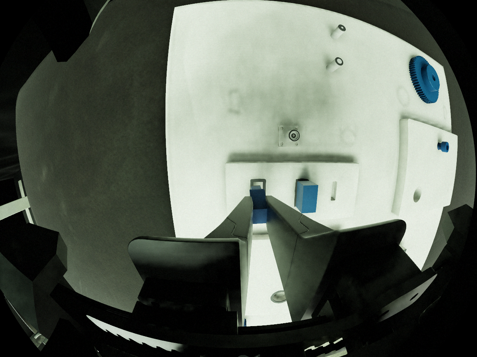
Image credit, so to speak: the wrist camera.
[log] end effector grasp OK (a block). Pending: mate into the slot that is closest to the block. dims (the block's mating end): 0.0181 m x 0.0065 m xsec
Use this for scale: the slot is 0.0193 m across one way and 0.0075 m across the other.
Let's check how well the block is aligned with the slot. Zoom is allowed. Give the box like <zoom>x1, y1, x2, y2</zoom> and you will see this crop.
<zoom>200, 130, 300, 230</zoom>
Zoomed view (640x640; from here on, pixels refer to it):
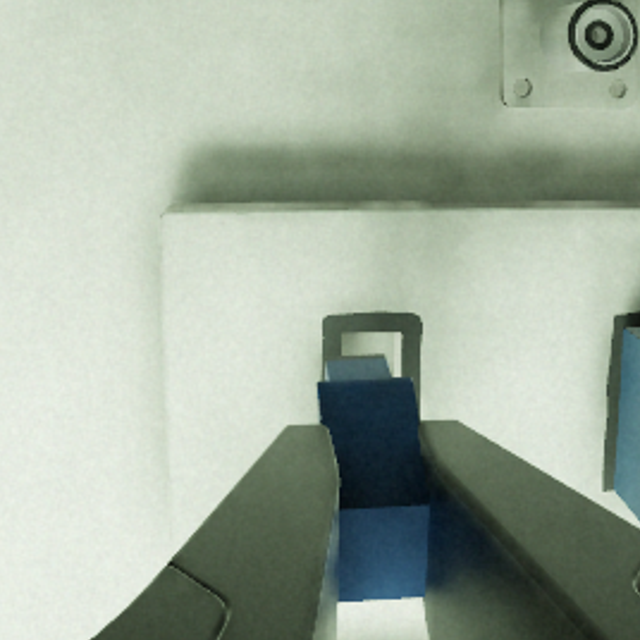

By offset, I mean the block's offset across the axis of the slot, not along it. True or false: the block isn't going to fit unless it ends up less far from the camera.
False

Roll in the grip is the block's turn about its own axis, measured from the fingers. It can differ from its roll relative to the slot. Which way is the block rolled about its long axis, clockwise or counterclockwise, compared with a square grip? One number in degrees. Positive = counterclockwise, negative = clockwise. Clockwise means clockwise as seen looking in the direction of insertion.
+1

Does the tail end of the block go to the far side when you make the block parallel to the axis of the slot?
no

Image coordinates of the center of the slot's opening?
(371, 409)

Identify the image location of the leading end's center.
(356, 432)

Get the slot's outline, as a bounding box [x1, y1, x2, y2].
[339, 331, 403, 484]

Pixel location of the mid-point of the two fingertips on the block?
(359, 473)

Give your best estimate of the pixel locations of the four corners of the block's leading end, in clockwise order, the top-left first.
(324, 356), (385, 353), (385, 504), (327, 507)

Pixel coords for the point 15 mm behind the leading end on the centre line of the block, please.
(369, 497)

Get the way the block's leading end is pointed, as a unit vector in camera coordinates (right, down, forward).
[0.00, -0.33, 0.95]

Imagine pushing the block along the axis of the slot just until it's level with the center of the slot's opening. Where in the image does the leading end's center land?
(347, 397)
